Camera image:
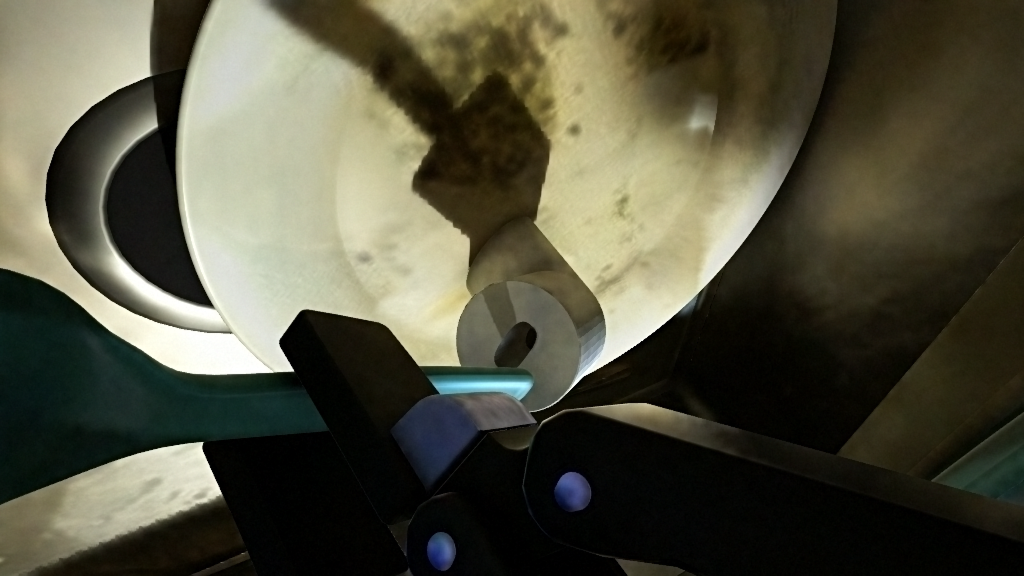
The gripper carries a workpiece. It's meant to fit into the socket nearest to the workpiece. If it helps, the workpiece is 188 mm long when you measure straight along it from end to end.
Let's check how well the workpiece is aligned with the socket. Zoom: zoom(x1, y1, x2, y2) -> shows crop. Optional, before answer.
zoom(360, 280, 610, 530)
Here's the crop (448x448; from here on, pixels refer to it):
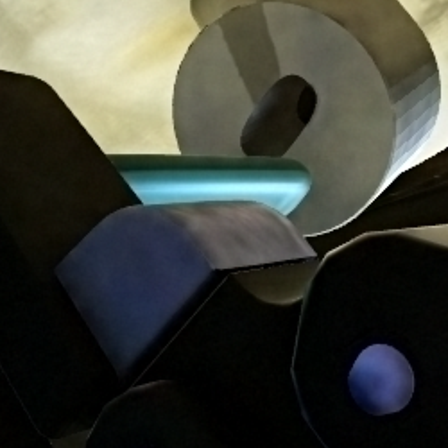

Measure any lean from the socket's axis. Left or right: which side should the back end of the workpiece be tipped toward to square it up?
Right

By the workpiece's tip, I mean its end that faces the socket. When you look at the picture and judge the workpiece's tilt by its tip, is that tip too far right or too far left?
The tip is too far right.

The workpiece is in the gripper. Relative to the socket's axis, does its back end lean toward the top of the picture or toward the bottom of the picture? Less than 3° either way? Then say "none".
Up

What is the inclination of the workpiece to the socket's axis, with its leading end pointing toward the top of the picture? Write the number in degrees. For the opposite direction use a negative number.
-14.7

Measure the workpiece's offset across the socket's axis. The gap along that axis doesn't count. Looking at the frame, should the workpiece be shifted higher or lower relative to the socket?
Higher

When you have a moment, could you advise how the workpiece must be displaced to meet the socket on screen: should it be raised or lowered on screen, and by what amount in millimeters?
Raised, 12.8 mm

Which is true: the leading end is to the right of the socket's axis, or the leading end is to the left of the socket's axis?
Right

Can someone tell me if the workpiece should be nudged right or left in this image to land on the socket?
It should be nudged left.
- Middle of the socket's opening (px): [277, 120]
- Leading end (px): [296, 192]
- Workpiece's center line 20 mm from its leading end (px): [246, 195]
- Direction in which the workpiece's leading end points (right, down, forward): [0.44, 0.14, 0.89]
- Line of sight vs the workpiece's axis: 24.9°
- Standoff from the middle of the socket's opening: 2.3 mm
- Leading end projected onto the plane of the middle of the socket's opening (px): [300, 189]
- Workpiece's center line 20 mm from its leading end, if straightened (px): [252, 227]
